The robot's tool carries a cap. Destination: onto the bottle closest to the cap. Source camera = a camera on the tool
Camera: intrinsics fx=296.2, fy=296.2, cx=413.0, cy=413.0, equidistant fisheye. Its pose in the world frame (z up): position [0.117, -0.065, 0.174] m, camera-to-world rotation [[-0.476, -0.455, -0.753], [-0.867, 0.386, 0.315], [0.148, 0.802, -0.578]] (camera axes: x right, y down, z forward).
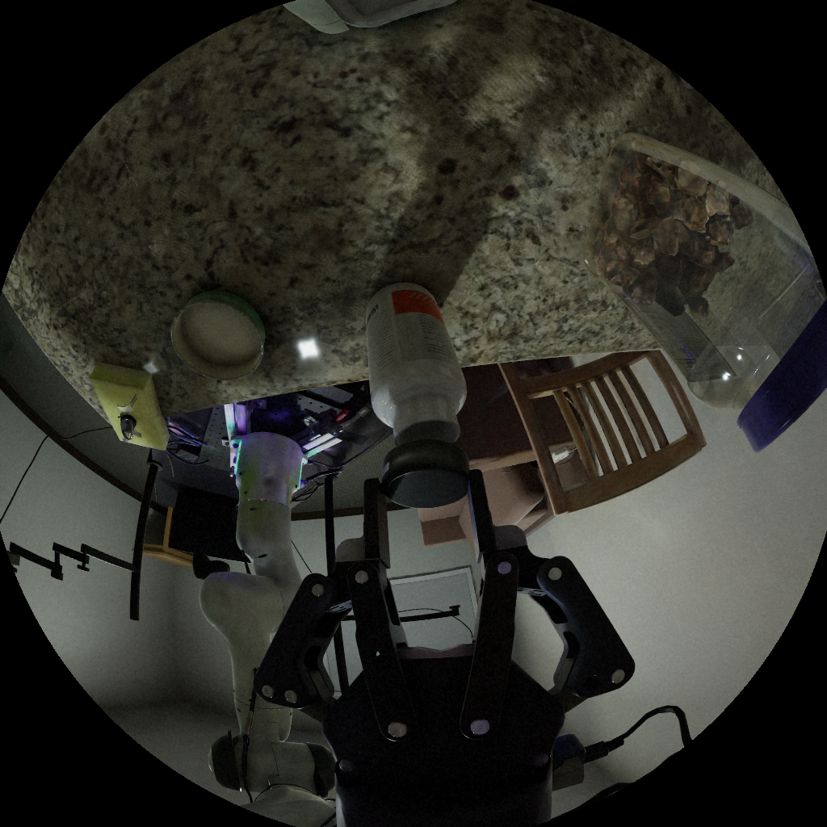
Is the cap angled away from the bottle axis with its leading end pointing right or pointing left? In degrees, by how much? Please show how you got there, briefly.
Leading end at (425, 464)
10 mm back along its center line: (426, 483)
If it were straight, that would be at (429, 484)
The difference has a component of 2.6 px left
At about 2.21 px/mm, that's 2.6 / 2.21 = 1.2 mm
Its tail end leans asin(1.2 / 10) = 7° that way, so its leading end points right
Answer: 7° right
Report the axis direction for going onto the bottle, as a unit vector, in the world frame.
[0.00, 0.00, -1.00]
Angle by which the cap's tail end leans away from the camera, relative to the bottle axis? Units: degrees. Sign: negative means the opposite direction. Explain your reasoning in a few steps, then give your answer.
Leading end at (425, 464)
10 mm back along its center line: (426, 483)
If it were straight, that would be at (429, 484)
The difference has a component of 1.1 px toward the camera
At about 0.8 px/mm, that's 1.1 / 0.8 = 1.4 mm
Its tail end leans asin(1.4 / 10) = 8° that way, so its leading end points away from the camera
Answer: -8
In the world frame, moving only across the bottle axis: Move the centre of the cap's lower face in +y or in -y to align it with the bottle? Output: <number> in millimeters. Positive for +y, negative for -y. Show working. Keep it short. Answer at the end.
Move right ≈ 3.3 mm, along [-0.36, -0.93, 0.00]
Move away from the camera ≈ -4.9 mm, along [-0.93, 0.36, 0.00]
y: 3.3 × -0.93 + -4.9 × 0.36 = -4.8 mm
Answer: -4.8
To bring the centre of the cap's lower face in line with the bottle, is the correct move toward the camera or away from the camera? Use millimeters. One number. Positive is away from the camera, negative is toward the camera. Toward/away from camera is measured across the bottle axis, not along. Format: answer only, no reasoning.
-4.9
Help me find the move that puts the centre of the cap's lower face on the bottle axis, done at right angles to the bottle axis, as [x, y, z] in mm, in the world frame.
[3.4, -4.9, 0.0]
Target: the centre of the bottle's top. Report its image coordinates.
(427, 438)
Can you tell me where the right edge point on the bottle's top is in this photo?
(460, 431)
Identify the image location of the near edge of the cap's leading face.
(421, 438)
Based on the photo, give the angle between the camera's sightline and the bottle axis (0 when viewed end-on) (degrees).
60
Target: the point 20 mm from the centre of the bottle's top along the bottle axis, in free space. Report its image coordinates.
(435, 476)
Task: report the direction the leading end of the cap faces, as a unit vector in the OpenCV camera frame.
[-0.01, -0.73, 0.68]
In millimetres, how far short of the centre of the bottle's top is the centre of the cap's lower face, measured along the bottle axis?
11.1 mm
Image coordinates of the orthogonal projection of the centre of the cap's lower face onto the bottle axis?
(432, 458)
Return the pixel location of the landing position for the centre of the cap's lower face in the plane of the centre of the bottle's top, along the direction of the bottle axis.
(422, 444)
